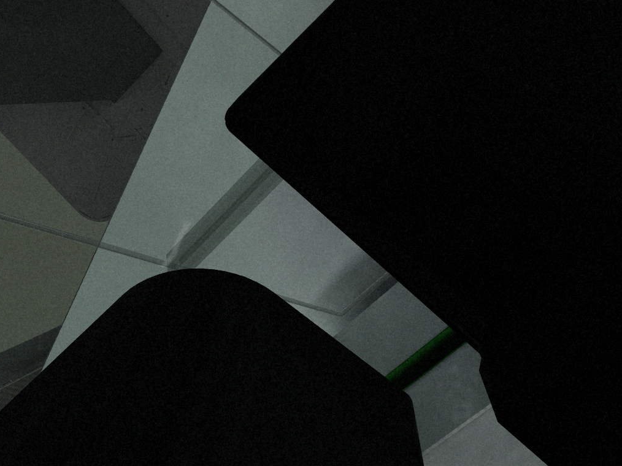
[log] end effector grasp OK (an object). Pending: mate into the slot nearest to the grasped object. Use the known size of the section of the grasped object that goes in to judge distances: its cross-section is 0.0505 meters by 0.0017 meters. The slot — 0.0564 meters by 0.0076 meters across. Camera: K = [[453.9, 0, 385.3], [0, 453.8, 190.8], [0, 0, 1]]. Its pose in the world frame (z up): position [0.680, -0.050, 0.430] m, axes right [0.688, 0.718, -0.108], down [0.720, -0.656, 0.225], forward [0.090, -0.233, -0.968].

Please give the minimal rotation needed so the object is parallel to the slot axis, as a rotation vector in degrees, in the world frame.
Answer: [0, -18, 0]

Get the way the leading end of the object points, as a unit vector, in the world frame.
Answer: [0.74, 0.00, -0.67]

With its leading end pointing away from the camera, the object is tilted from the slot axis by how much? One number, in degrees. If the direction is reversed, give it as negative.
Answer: 16

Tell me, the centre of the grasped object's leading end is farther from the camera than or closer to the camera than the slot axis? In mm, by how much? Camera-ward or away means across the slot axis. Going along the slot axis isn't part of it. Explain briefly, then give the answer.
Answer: Leading end at (402, 262), slot at (391, 385)
Gap along the axis ≈ 22.5 mm
Pushed straight in, it lands at (449, 298)
Its miss has a component of 7.6 px closer to the camera
Scale that way ≈ 2.29 px/mm
Offset = 7.6 / 2.29 = 3.3 mm
=> Closer, 3.3 mm

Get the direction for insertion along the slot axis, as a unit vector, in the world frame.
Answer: [0.91, 0.00, -0.41]

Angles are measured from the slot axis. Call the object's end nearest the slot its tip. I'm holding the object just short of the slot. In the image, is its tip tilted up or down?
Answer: Up

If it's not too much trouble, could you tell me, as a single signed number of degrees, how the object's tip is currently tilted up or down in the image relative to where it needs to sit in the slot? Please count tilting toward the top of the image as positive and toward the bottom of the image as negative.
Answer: +9°

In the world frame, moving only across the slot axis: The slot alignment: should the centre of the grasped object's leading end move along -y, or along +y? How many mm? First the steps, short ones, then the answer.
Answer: Move down in the image ≈ 30.7 mm, along [0.21, -0.86, 0.46]
Move farther from the camera ≈ 3.3 mm, along [-0.35, -0.51, -0.79]
y: 30.7 × -0.86 + 3.3 × -0.51 = -28.1 mm
=> -y, 28.1 mm

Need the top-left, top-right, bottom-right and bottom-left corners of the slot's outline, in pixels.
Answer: (326, 424), (458, 319), (467, 339), (327, 447)

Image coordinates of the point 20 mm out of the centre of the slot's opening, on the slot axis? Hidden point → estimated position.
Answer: (343, 358)

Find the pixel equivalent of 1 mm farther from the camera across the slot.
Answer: 2.3

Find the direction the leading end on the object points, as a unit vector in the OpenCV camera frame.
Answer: [0.58, 0.39, 0.71]

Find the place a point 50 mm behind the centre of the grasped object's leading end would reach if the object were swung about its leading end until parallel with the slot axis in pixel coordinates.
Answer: (261, 157)

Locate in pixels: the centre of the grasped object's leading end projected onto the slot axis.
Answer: (337, 355)

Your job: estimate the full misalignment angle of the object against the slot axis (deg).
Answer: 18 degrees
